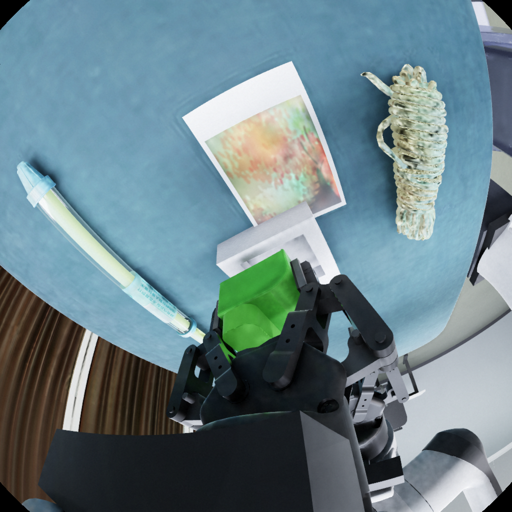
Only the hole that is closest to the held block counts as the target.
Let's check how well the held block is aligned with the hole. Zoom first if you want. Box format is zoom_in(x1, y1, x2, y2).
zoom_in(160, 170, 390, 400)
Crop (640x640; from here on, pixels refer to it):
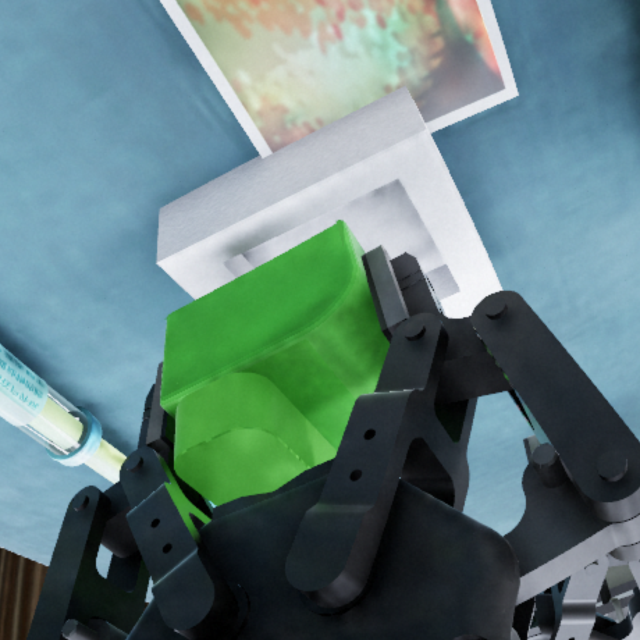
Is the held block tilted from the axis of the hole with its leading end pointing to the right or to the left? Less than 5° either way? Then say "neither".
neither
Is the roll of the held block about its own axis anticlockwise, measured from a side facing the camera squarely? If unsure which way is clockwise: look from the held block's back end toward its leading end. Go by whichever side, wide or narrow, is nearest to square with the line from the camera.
Yes
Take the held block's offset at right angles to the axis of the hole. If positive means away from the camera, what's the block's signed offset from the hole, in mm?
-9.0 mm
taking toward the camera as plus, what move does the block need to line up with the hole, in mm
-9.0 mm
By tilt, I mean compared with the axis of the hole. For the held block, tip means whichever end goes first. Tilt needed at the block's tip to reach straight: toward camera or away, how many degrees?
Toward, 11°
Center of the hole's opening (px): (349, 278)
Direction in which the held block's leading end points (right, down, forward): [-0.06, -0.53, 0.84]
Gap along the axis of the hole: 27.9 mm
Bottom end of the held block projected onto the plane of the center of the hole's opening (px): (293, 271)
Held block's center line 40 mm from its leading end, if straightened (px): (319, 445)
